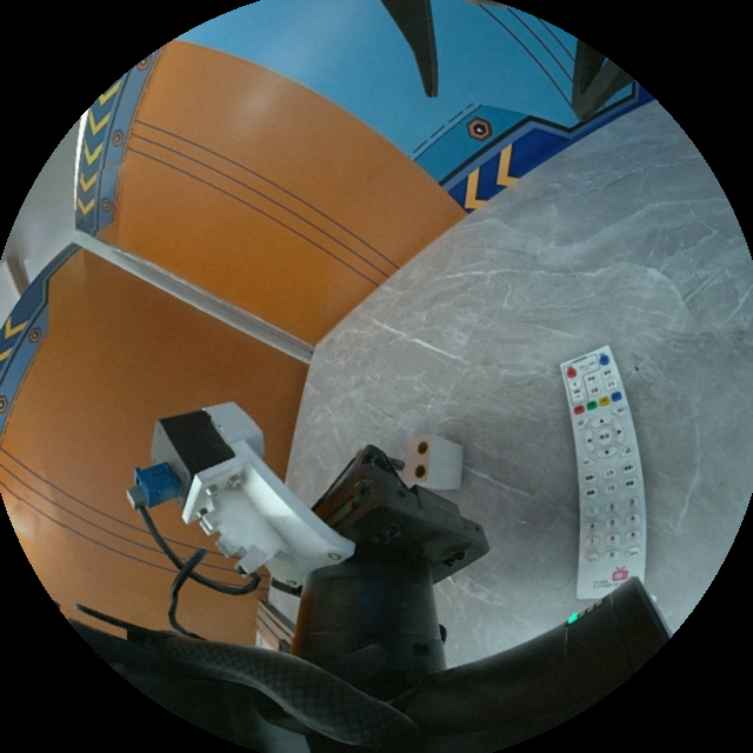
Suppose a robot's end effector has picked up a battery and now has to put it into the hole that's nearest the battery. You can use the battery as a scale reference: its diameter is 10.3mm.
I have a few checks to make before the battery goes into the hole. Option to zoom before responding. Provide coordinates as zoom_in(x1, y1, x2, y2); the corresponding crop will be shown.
zoom_in(350, 390, 470, 510)
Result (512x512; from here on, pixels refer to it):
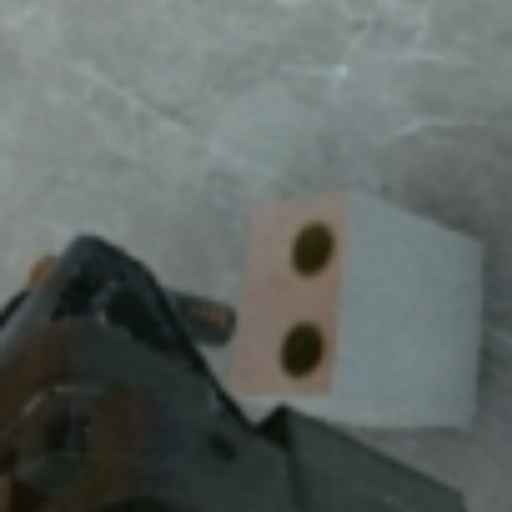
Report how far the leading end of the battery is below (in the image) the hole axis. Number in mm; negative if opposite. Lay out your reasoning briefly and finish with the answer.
Leading end at x=218, y=325, hole at x=301, y=350
Gap along the axis ≈ 23.8 mm
Pushed straight in, it lands at x=301, y=348
Its miss has a component of 1.7 px up in the image
Scale that way ≈ 4.83 px/mm
Offset = 1.7 / 4.83 = 0.4 mm
Final answer: -0.4
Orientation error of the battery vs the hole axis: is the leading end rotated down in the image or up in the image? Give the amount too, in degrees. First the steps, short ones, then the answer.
Leading end at x=218, y=325
30 mm back along its center line: x=102, y=297
If it were straight, that would be at x=97, y=289
The difference has a component of 6.7 px down in the image
At about 5.63 px/mm, that's 6.7 / 5.63 = 1.2 mm
Its tail end leans asin(1.2 / 30) = 2° that way, so its leading end points up in the image
Final answer: Up, 2 degrees
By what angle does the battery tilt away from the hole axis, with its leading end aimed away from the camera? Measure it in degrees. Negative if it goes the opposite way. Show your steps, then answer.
If it were straight, the battery would be seen about 48° from end-on
It's seen about 44° from end-on
Its tail end leans 48 - 44 = 4° closer to the camera, so its leading end points farther from the camera
Final answer: 4
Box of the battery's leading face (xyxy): [199, 299, 239, 351]
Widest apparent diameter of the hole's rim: 53 px
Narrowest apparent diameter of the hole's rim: 38 px
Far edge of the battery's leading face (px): x=200, y=320
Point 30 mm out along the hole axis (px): x=195, y=320
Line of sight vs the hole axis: 44 degrees
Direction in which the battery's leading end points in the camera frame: [0.73, 0.37, 0.57]
